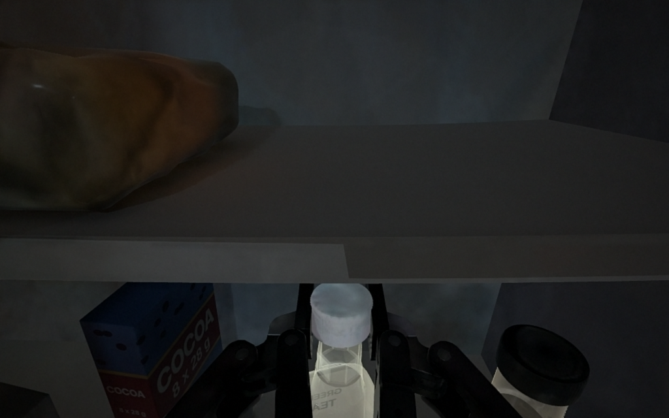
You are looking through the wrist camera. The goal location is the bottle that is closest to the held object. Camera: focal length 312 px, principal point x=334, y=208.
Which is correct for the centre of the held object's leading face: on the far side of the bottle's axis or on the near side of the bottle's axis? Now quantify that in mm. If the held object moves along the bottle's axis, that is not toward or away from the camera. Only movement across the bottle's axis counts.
4 mm to the near side

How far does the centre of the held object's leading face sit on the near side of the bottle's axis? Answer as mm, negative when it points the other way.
4
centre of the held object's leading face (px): x=340, y=324
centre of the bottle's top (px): x=339, y=347
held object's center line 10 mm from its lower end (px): x=341, y=308
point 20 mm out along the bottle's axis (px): x=341, y=317
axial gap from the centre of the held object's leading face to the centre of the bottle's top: 19 mm
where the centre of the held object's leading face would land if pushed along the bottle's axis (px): x=338, y=353
